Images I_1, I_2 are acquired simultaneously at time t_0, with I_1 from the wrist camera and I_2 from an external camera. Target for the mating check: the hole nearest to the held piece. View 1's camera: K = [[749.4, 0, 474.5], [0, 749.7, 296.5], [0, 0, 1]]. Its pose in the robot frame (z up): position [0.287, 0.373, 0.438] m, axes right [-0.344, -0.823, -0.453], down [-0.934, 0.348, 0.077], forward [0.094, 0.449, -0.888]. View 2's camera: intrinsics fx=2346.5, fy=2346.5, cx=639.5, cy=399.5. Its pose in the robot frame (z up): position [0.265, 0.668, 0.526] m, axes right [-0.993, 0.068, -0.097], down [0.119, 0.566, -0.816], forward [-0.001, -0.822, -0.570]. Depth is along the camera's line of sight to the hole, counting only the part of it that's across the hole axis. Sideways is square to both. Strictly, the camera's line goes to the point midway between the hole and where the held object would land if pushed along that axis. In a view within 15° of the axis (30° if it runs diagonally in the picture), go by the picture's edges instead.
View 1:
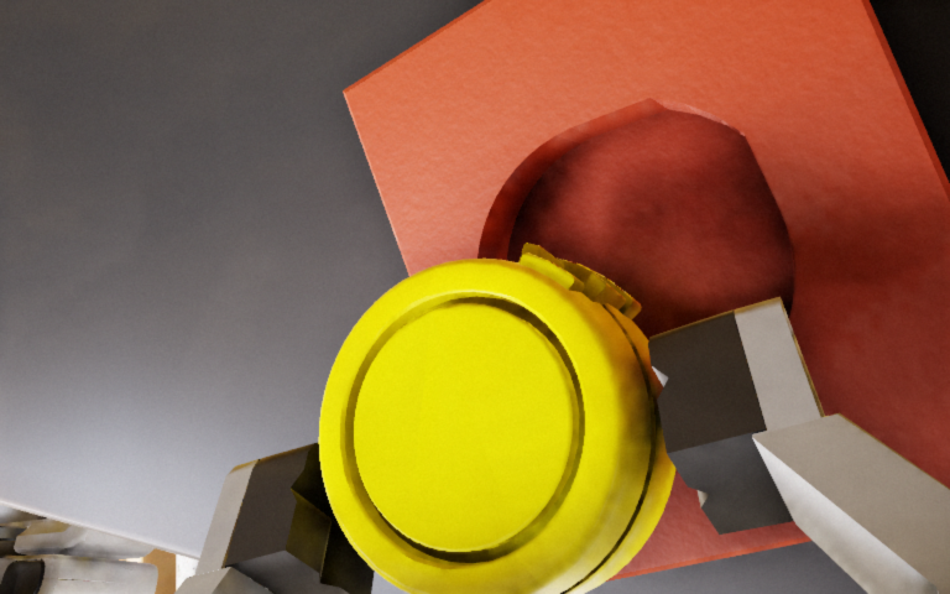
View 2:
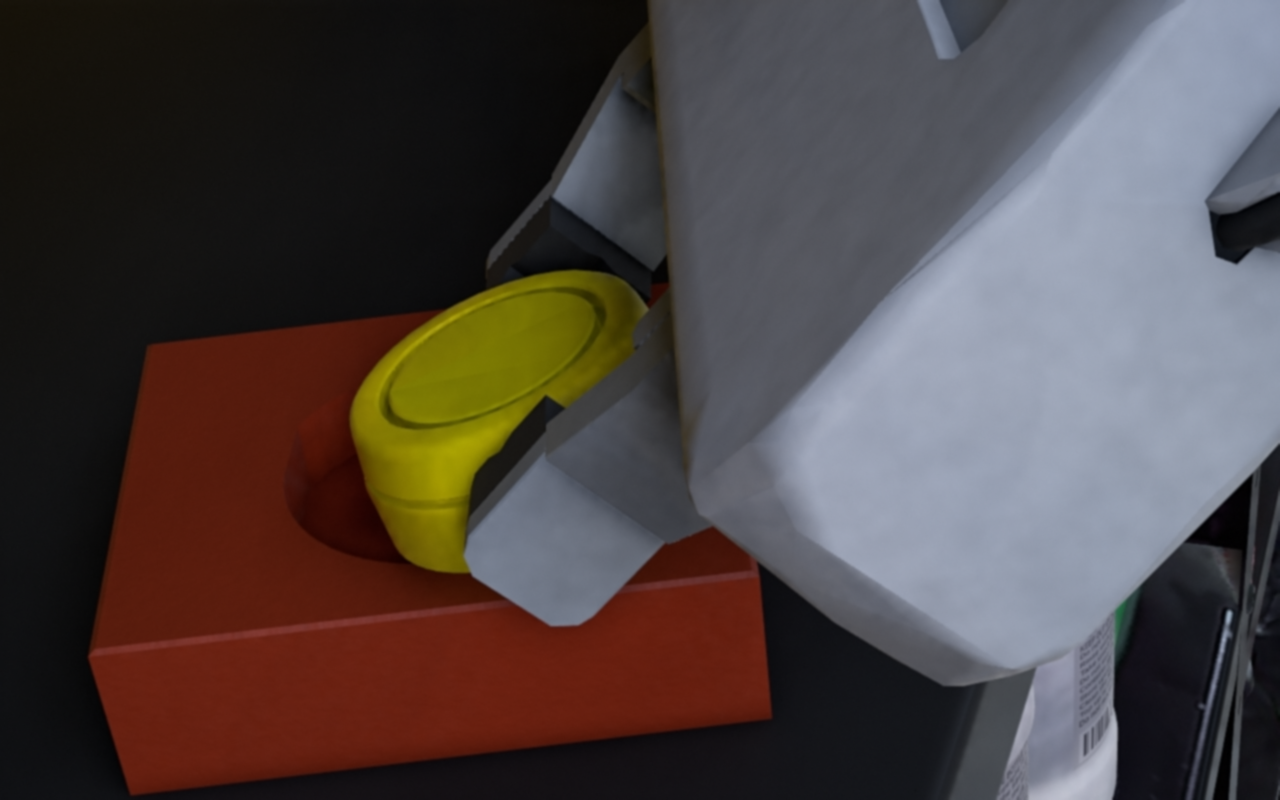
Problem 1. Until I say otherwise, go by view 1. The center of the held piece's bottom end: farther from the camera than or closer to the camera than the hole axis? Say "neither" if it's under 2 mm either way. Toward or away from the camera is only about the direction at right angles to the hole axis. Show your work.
View 1: leading end at x=520, y=425, hole at x=623, y=270
View 2: leading end at x=541, y=467, hole at x=438, y=458
Let g be the gap along the axis, d the offset away from view 1's camera, and s the offset downward in view 1
s ≈ 14.3 mm
In view 1 it looks 17.1 mm out along the axis: 0.27 g + 0.93 d - 0.23 s = 17.1
In view 2 it looks -3.5 mm out along the axis: 0.81 g - 0.58 d - 0.04 s = -3.5
Solving: g = 10.0 mm, d = 19.0 mm
=> Farther

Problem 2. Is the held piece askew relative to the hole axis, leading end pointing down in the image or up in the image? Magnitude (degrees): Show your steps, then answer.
Leading end at x=520, y=425
10 mm back along its center line: x=489, y=419
If it were straight, that would be at x=488, y=444
The difference has a component of 22.2 px up in the image
At about 8.11 px/mm, that's 22.2 / 8.11 = 2.7 mm
Its back end leans asin(2.7 / 10) = 16° that way, so its leading end points down in the image
=> 16° down

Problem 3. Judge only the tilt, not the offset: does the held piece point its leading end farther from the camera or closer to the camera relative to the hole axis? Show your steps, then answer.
Leading end at x=520, y=425
10 mm back along its center line: x=489, y=419
If it were straight, that would be at x=488, y=444
The difference has a component of 8.2 px closer to the camera
At about 6.97 px/mm, that's 8.2 / 6.97 = 1.2 mm
Its back end leans asin(1.2 / 10) = 7° that way, so its leading end points farther from the camera
=> Farther
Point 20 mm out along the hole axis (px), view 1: x=575, y=279
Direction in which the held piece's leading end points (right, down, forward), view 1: [0.44, 0.22, 0.87]
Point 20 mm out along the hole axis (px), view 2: x=416, y=339
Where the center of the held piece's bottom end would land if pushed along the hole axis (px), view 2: x=550, y=526
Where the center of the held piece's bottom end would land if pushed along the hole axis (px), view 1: x=546, y=410
